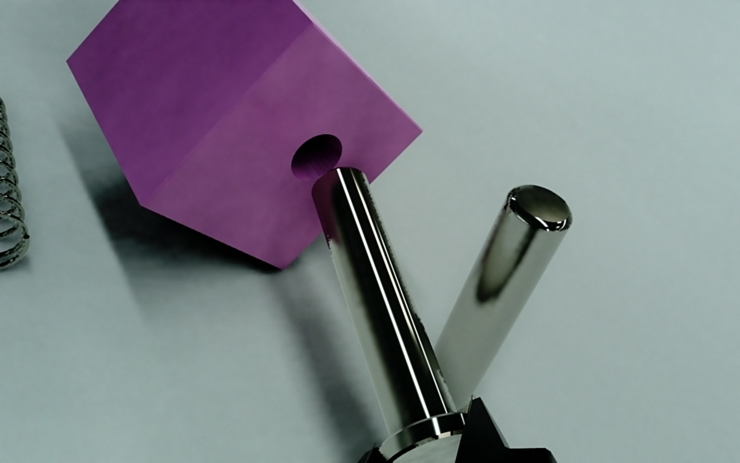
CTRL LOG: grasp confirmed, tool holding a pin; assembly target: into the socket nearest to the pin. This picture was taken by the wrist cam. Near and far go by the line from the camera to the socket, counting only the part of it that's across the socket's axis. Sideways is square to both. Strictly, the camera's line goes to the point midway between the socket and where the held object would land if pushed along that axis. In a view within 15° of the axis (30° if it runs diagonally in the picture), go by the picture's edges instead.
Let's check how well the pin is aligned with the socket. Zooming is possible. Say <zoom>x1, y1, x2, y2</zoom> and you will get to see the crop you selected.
<zoom>230, 100, 530, 400</zoom>
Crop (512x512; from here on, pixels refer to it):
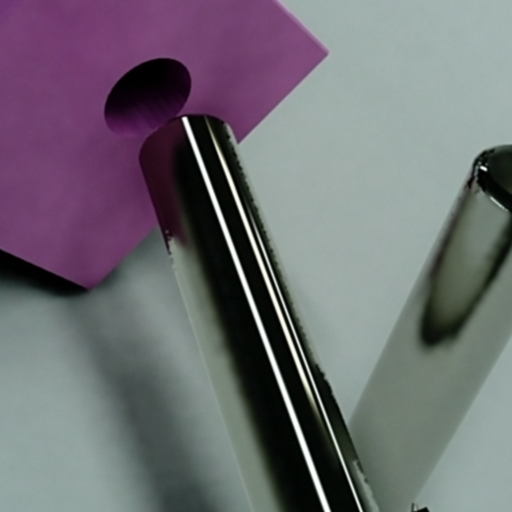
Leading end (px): (184, 142)
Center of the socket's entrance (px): (148, 98)
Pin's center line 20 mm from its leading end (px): (231, 276)
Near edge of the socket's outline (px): (127, 72)
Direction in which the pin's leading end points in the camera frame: [-0.29, -0.78, 0.56]
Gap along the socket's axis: 11.0 mm
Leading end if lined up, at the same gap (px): (190, 153)
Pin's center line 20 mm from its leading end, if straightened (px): (271, 254)
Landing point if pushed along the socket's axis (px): (141, 87)
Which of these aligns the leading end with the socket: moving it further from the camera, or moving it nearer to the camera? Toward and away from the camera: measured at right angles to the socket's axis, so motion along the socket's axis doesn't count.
Further
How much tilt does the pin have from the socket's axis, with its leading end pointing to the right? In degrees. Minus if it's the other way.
14
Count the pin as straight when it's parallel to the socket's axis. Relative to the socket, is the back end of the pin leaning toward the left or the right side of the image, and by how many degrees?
Toward the left side, 14 degrees
